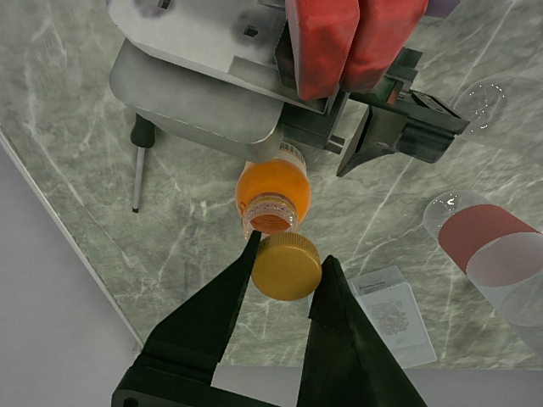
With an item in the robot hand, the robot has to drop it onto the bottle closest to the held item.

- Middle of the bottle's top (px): x=268, y=234
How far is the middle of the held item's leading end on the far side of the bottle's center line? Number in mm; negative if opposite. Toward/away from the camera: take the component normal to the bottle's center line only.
5.1
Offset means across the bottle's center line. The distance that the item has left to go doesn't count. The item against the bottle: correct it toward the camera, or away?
toward the camera
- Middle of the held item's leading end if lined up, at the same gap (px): x=266, y=253
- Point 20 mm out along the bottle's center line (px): x=266, y=255
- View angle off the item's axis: 37.6 degrees
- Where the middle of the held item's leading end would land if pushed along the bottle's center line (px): x=285, y=241
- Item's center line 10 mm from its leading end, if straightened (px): x=285, y=273
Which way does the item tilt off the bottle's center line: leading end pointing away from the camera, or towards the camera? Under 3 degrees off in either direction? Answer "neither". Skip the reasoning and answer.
Away
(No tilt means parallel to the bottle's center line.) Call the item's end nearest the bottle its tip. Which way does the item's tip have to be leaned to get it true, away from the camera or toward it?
Toward
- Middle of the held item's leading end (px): x=285, y=260
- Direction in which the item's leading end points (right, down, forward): [0.07, -0.40, 0.91]
